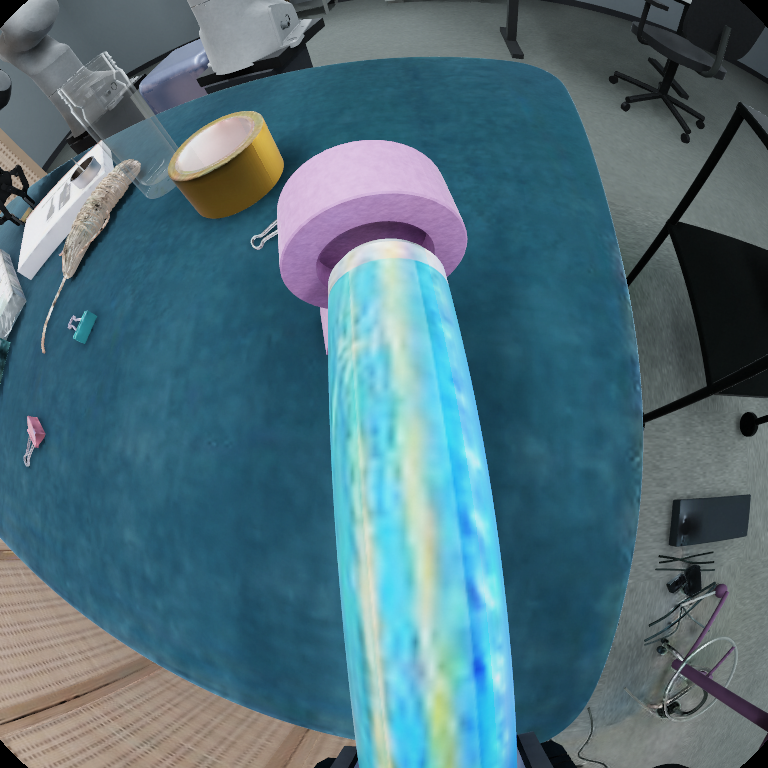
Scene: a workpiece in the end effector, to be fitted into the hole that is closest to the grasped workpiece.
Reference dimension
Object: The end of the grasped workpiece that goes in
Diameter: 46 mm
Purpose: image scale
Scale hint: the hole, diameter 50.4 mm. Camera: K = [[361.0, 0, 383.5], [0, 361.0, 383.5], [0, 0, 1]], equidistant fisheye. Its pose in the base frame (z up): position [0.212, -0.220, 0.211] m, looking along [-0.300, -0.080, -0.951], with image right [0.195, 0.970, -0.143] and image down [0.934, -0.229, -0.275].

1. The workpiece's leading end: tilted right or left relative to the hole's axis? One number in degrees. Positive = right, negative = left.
5

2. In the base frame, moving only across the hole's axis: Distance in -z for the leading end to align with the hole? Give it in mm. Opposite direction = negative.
2.4

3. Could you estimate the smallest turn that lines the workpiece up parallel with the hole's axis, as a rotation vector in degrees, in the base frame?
[0, 10, 5]

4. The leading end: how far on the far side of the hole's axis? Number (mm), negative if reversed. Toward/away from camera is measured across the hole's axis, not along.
-2.5

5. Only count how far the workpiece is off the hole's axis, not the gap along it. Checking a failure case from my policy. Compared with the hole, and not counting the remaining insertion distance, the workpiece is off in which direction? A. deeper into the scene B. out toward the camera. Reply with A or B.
B

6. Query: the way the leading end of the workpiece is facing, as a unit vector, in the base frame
[-0.98, 0.08, -0.17]

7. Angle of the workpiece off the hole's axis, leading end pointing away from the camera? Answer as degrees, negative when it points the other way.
10

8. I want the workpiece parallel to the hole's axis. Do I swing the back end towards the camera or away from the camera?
away

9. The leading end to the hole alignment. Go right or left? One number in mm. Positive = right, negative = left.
-2.7

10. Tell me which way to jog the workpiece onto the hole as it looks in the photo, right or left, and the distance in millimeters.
Left, 2.7 millimeters

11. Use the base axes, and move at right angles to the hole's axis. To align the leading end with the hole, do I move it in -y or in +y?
-y
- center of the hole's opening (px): (376, 263)
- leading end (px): (386, 276)
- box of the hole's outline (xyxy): [316, 221, 434, 296]
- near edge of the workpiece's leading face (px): (378, 237)
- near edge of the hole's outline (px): (365, 223)
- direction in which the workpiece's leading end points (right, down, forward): [-0.09, -0.89, 0.45]
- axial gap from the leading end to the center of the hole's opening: 9.3 mm
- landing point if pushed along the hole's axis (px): (381, 258)
